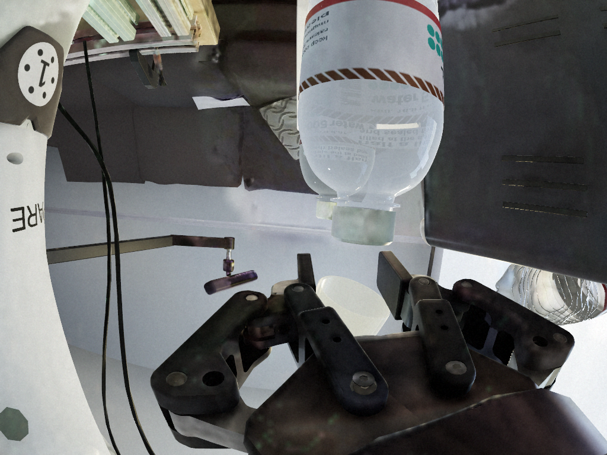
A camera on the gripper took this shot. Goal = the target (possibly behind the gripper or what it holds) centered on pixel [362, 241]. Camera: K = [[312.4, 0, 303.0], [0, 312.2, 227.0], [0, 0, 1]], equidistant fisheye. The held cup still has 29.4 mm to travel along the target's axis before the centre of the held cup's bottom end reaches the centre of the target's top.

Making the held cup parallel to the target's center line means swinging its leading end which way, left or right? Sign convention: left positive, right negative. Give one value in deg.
17.8
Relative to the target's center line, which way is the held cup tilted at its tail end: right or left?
Left
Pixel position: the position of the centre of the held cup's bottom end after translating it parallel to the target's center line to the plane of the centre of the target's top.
[361, 236]
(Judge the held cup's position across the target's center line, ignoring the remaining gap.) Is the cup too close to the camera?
No.
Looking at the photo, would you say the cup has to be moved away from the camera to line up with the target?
No
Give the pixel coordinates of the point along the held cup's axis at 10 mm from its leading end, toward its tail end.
[347, 311]
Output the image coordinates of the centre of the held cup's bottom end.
[355, 295]
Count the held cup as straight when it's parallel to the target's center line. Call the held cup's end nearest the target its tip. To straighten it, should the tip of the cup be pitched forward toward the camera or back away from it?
The tip should be pitched back away from the camera.
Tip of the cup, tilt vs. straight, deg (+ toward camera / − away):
6.7°
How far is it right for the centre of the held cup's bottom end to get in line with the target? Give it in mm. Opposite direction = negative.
0
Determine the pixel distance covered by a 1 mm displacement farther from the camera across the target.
0.3
